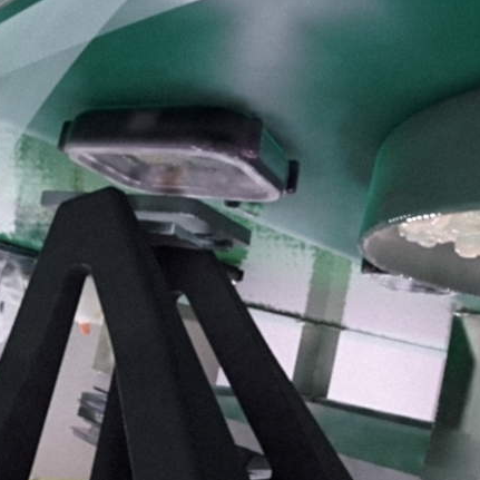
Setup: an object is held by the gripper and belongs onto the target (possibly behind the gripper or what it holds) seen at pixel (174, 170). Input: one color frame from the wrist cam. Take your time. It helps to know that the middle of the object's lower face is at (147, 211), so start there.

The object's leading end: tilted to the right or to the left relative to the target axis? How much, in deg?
Left, 1 degree

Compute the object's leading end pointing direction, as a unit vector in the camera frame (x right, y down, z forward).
[0.19, -0.97, 0.18]

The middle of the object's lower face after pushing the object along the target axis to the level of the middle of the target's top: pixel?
(157, 163)

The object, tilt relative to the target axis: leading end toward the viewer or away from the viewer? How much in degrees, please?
0 degrees

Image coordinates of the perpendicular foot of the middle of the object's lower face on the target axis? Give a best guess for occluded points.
(164, 217)

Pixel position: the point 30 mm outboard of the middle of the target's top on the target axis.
(146, 306)

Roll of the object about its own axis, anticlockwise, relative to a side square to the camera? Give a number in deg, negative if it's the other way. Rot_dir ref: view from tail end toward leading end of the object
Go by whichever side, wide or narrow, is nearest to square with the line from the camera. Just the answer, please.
34

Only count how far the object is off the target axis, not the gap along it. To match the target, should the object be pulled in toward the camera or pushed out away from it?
Pushed out

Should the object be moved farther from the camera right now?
Yes
